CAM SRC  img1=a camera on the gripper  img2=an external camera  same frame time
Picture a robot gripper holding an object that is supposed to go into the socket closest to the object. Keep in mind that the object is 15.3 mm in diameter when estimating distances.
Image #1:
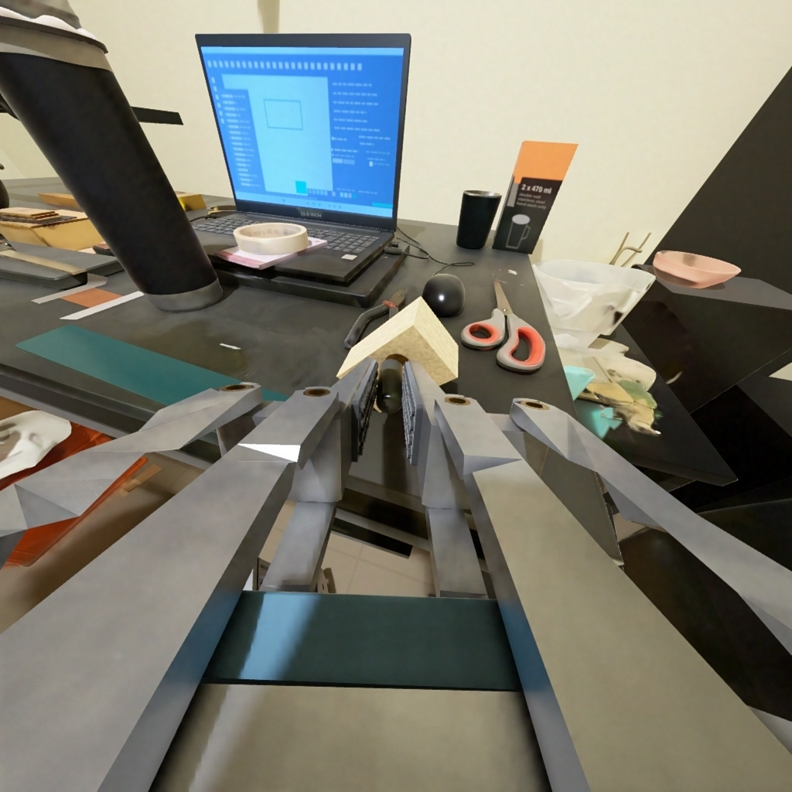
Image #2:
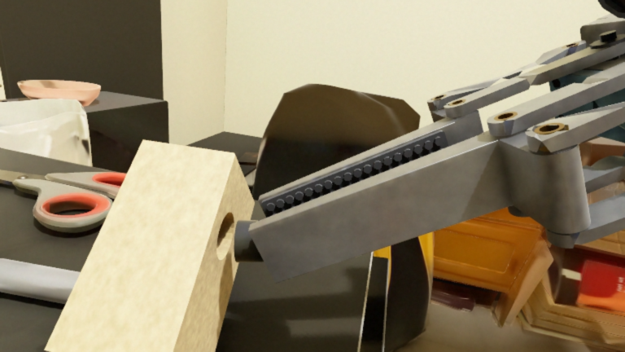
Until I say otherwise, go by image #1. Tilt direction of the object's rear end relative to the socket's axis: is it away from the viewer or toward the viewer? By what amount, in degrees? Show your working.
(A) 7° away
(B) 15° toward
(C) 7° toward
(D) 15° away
Leading end at (391, 369)
30 mm back along its center line: (388, 401)
If it were straight, that would be at (380, 404)
The difference has a component of 4.0 px toward the viewer
At about 1.19 px/mm, that's 4.0 / 1.19 = 3.4 mm
Its rear end leans asin(3.4 / 30) = 7° that way, so its leading end points away from the viewer
Answer: C
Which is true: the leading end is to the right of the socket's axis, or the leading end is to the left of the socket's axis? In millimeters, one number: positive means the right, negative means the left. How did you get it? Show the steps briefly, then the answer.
Leading end at (391, 369), socket at (397, 365)
Gap along the axis ≈ 5.8 mm
Pushed straight in, it lands at (392, 363)
Its miss has a component of 4.9 px to the left
Scale that way ≈ 1.54 px/mm
Offset = 4.9 / 1.54 = 3.2 mm
Answer: -3.2
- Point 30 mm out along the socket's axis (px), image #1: (388, 398)
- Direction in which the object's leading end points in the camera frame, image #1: [0.03, -0.67, 0.74]
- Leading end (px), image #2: (238, 240)
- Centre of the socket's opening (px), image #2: (225, 235)
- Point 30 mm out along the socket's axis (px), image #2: (303, 248)
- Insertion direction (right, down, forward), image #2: [-0.99, -0.15, 0.09]
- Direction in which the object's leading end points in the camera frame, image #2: [-1.00, -0.02, -0.03]
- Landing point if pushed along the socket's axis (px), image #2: (222, 238)
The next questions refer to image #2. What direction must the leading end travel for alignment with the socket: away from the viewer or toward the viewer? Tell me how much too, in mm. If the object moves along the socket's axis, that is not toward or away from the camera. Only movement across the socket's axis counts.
Away, 3.0 mm
